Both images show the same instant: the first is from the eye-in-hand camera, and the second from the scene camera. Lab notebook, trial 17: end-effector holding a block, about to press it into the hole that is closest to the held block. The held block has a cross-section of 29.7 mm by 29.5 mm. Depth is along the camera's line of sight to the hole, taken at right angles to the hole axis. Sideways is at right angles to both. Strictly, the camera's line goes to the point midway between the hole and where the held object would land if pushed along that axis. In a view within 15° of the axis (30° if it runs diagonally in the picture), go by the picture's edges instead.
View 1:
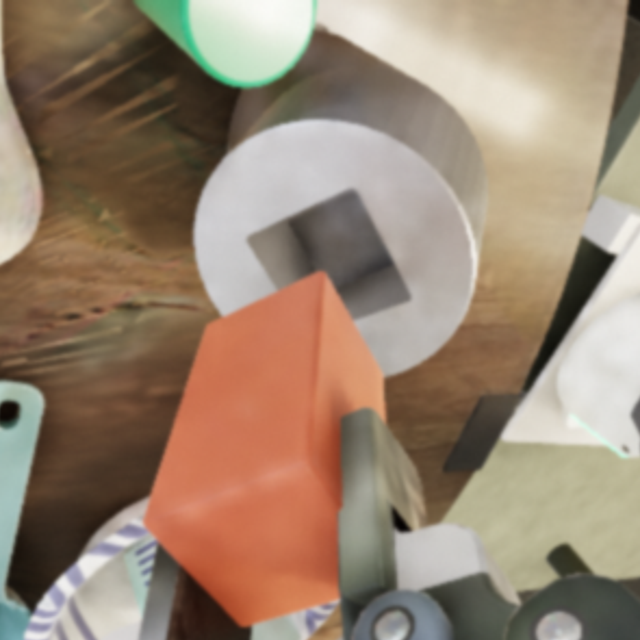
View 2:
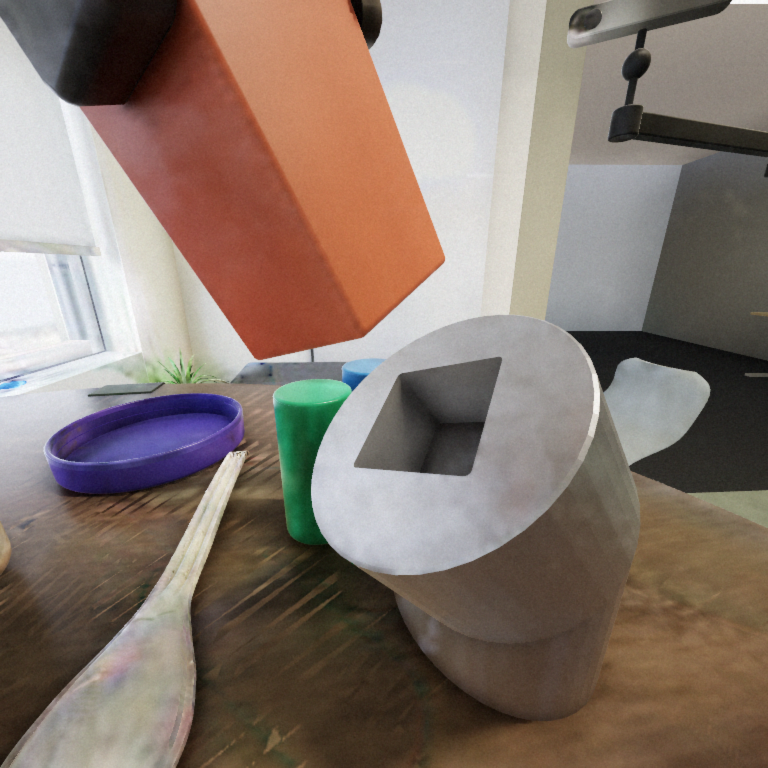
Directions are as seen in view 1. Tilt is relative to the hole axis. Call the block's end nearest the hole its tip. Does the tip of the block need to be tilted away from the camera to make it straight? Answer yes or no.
no

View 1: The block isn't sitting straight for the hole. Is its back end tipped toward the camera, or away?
Toward

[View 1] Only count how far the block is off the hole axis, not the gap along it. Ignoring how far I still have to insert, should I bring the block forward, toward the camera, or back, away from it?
I should bring it forward.

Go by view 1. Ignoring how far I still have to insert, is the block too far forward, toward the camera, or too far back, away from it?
It's too far back.

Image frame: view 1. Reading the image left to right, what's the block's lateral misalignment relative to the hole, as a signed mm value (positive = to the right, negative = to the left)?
+1.0 mm

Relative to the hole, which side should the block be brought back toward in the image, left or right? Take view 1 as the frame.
Left

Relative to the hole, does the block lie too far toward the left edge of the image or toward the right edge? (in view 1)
It lies too far toward the right edge.

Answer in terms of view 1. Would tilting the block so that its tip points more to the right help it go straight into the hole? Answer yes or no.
yes
